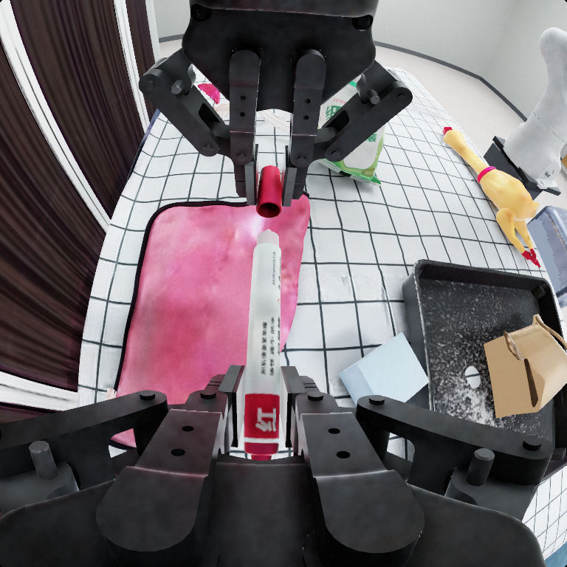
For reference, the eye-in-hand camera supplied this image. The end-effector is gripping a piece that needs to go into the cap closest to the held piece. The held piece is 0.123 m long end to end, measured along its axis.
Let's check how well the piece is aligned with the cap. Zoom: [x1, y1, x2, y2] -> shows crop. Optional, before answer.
[160, 150, 320, 310]
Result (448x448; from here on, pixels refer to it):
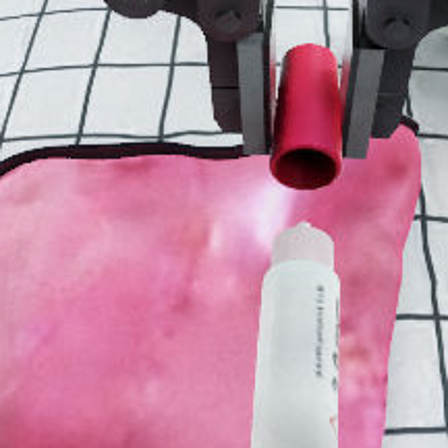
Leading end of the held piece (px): (304, 223)
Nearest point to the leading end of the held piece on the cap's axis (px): (303, 228)
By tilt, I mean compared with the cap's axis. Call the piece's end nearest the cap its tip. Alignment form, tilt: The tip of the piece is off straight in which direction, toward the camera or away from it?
The tip is off straight by 4.4° away from the camera.
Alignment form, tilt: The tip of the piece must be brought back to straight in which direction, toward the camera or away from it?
The tip must be brought back 4.4° toward the camera.
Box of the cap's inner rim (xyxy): [274, 148, 336, 188]
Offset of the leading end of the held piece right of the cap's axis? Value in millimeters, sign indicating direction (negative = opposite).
0.0
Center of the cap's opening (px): (305, 169)
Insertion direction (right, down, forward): [-0.01, -0.90, 0.43]
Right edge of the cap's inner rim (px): (336, 170)
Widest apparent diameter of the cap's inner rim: 62 px
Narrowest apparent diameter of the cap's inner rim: 40 px
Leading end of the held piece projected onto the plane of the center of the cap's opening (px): (305, 164)
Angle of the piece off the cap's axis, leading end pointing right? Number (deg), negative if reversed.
+0.8
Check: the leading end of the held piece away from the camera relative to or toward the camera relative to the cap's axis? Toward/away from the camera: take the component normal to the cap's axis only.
Toward
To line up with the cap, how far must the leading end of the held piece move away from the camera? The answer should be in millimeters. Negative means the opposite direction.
+1.7
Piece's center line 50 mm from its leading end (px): (294, 441)
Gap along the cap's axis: 16.6 mm
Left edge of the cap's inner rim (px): (274, 168)
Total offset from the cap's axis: 1.7 mm
